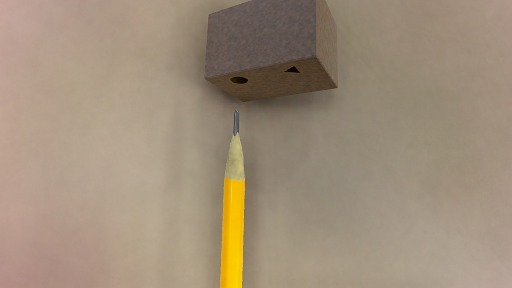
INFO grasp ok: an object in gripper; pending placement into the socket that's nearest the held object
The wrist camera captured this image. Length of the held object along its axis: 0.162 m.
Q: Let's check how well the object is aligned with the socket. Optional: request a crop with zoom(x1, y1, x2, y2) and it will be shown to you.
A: zoom(160, 30, 330, 200)
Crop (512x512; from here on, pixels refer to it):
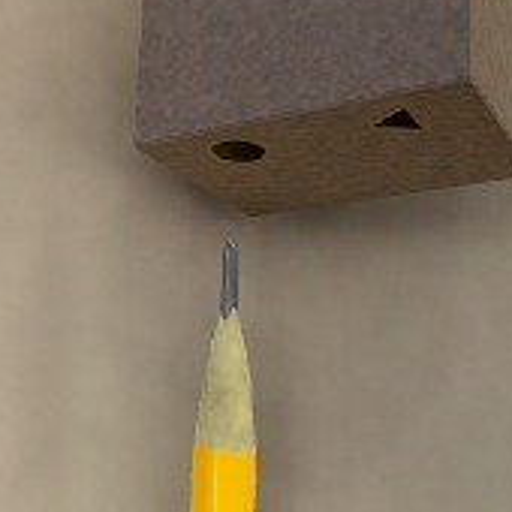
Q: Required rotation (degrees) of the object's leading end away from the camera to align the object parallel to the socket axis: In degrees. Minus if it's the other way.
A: 0.3
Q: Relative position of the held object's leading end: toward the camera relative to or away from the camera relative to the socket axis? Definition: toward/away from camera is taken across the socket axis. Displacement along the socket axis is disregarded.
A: toward
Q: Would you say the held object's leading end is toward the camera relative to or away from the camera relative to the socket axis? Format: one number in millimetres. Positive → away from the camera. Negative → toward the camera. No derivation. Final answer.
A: -8
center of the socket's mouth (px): (238, 151)
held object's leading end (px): (231, 240)
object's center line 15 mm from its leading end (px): (227, 359)
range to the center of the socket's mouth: 12.6 cm
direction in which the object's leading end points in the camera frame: [0.02, -0.98, 0.18]
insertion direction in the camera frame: [0.03, -0.98, 0.19]
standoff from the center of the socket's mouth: 15 mm
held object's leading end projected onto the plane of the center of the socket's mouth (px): (236, 127)
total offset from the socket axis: 8 mm
